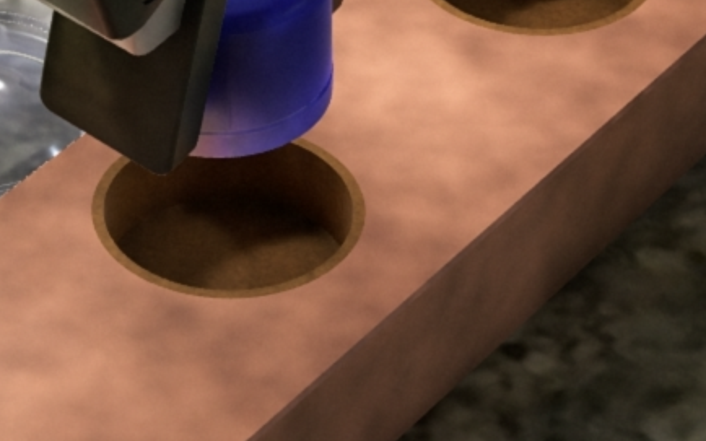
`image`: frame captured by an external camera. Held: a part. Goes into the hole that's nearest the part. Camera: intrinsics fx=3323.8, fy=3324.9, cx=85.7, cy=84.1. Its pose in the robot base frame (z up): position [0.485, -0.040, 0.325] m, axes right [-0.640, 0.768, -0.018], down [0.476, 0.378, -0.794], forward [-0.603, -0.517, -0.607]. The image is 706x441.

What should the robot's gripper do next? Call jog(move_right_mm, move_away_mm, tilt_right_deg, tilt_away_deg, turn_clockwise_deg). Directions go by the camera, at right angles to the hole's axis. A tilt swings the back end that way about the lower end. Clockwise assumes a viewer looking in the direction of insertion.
jog(1.4, 11.7, 1, 0, 0)

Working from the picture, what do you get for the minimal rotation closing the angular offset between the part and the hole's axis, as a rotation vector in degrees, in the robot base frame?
[-1, 0, 0]

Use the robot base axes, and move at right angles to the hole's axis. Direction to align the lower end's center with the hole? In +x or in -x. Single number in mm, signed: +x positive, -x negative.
-10

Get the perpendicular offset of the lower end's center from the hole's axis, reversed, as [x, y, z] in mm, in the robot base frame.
[-10.1, -6.0, 0.0]

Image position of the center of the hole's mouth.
(228, 208)

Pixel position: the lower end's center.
(219, 88)

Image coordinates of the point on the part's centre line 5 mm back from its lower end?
(219, 59)

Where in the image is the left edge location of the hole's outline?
(103, 207)

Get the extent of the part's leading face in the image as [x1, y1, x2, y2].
[106, 21, 332, 159]

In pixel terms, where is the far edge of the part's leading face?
(220, 21)

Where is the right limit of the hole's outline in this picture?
(353, 209)

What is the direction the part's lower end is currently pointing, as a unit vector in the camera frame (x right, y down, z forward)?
[0.03, 0.80, 0.61]

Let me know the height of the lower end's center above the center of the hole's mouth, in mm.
31 mm

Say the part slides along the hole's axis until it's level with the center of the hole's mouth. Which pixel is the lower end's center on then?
(217, 260)

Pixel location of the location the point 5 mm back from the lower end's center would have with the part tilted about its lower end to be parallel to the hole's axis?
(219, 59)
